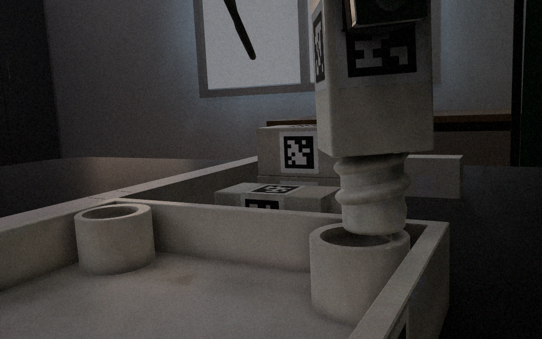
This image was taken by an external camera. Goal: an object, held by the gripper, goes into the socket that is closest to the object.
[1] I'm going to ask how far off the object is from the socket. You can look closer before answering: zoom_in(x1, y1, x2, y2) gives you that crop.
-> zoom_in(220, 0, 490, 270)
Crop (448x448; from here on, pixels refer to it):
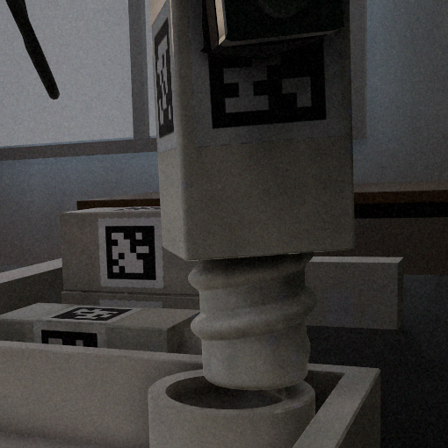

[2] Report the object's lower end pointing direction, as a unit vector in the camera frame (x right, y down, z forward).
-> [0.07, 0.99, 0.12]

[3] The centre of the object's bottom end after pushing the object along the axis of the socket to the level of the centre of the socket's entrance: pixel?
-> [255, 387]

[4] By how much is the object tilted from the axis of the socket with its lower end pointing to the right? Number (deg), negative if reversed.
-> 1

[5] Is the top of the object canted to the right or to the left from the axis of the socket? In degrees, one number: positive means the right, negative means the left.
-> -1

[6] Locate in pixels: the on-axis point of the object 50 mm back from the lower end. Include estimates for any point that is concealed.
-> [244, 120]

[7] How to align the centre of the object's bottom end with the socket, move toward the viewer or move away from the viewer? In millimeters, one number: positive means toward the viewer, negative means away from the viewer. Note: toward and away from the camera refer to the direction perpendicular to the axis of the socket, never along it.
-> 1.8

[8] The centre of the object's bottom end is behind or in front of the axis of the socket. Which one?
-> behind

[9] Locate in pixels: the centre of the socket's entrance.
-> [225, 390]
